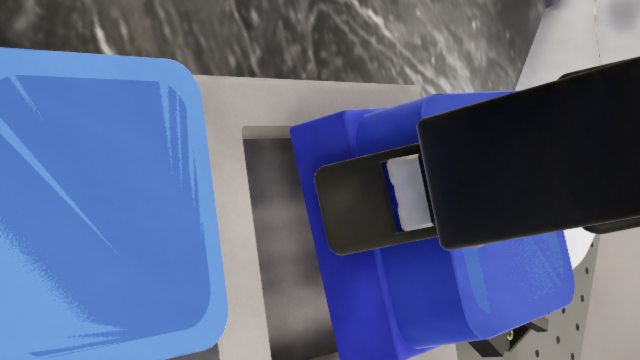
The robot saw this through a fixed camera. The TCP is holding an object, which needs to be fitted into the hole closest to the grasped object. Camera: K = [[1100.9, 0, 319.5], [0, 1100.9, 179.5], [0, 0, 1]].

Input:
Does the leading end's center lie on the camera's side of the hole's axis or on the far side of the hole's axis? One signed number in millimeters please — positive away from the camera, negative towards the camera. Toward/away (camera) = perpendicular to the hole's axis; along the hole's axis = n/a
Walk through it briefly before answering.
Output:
Leading end at (384, 232), hole at (335, 243)
Gap along the axis ≈ 7.3 mm
Pushed straight in, it lands at (362, 235)
Its miss has a component of 28.1 px away from the camera
Scale that way ≈ 2.14 px/mm
Offset = 28.1 / 2.14 = 13.1 mm
Answer: 13.1
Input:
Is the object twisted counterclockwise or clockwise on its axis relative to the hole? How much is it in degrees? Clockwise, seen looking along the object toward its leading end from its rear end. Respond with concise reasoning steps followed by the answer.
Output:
Across its leading end, its midline runs from (359, 121) to (409, 344)
Matched to the hole, that would run from (361, 121) to (406, 345)
So it's rolled about 2° counterclockwise
Answer: counterclockwise, 2°
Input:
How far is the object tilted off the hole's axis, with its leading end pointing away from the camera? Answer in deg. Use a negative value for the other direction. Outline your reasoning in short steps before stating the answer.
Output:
Leading end at (384, 232)
10 mm back along its center line: (413, 225)
If it were straight, that would be at (414, 228)
The difference has a component of 0.2 px towards the camera
At about 2.0 px/mm, that's 0.2 / 2.0 = 0.1 mm
Its rear end leans asin(0.1 / 10) = 1° that way, so its leading end points away from the camera
Answer: 1
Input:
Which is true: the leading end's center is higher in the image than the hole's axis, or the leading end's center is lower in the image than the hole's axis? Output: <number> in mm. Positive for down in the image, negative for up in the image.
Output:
-1.4
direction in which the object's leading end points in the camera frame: [-0.77, 0.21, 0.61]
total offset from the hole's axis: 13.2 mm
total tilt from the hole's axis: 4°
